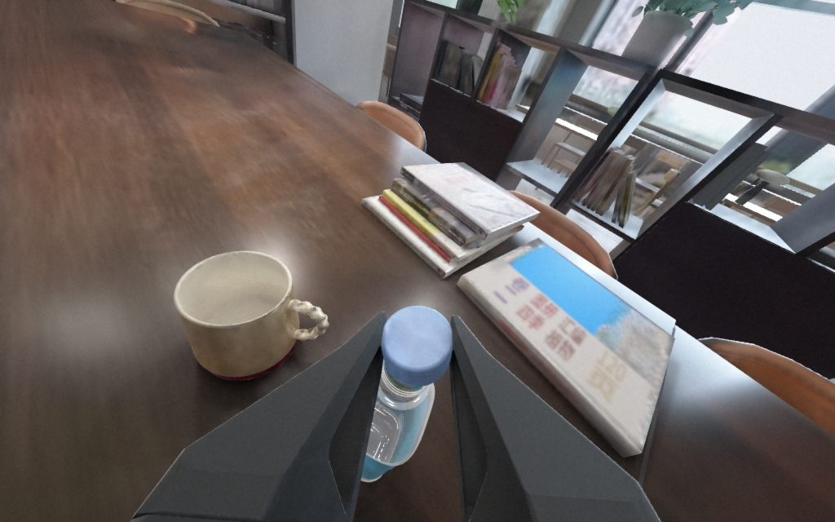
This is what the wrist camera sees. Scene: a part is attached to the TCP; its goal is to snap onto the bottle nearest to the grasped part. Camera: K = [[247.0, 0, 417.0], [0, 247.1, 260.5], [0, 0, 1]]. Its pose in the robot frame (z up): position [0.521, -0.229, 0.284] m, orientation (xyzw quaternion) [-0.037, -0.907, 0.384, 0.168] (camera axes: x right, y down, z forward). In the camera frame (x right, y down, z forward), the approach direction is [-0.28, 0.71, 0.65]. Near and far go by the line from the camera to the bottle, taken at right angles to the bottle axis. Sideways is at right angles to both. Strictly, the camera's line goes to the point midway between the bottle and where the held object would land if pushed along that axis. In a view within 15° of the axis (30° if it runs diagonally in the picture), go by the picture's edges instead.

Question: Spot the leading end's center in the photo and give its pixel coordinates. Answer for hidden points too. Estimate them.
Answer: (417, 351)
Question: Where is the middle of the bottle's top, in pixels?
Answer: (409, 363)
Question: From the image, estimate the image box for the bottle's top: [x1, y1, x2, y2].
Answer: [382, 338, 435, 392]
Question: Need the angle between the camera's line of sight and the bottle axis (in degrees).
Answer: 29°
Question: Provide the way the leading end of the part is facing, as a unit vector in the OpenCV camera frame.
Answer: [-0.01, 0.71, 0.70]
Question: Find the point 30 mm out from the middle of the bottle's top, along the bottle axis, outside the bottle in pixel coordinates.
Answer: (428, 331)
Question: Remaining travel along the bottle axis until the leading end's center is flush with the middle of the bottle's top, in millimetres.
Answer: 13 mm
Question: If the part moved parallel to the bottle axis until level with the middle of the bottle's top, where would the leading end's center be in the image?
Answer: (409, 364)
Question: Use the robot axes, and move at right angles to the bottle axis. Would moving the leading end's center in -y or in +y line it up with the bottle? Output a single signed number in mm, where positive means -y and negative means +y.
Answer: +1
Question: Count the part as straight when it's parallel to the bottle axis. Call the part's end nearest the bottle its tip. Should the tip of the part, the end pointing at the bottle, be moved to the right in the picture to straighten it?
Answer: No
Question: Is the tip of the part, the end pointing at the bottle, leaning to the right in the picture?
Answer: Yes
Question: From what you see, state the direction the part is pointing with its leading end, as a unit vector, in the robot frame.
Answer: [-0.27, 0.02, -0.96]
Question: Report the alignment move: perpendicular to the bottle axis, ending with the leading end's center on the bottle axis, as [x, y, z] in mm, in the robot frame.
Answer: [-0.1, -0.6, 0.0]
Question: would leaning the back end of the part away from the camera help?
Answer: yes
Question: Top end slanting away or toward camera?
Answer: toward
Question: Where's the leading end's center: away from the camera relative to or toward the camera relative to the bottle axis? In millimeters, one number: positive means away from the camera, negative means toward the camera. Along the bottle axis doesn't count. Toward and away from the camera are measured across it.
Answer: -1
